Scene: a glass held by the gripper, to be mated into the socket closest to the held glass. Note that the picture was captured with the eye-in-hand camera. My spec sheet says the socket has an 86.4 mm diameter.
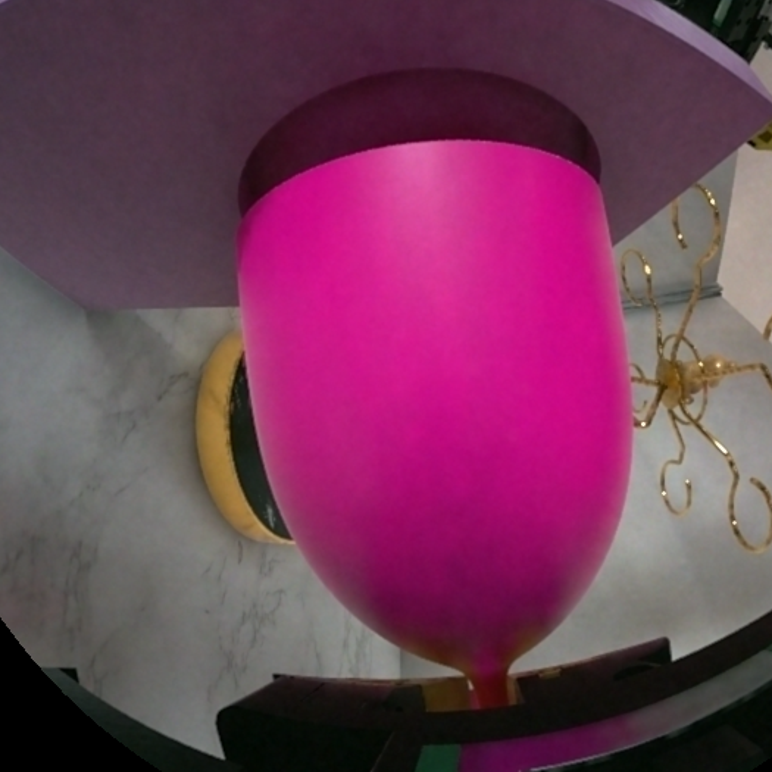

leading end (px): (421, 242)
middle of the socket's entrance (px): (423, 216)
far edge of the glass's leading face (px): (426, 282)
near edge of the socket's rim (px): (409, 68)
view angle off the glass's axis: 70.8°
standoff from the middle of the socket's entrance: 6.7 mm
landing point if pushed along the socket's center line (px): (419, 218)
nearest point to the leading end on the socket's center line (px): (425, 240)
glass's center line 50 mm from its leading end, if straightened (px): (449, 466)
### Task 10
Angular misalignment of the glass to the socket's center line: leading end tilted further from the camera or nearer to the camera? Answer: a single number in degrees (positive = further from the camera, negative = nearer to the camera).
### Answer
-8.9
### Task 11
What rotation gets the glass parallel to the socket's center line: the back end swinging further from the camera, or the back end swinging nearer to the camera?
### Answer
nearer
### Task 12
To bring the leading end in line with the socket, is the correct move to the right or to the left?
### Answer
right
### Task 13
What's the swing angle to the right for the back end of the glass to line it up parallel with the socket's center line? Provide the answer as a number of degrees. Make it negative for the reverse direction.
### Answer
-1.0
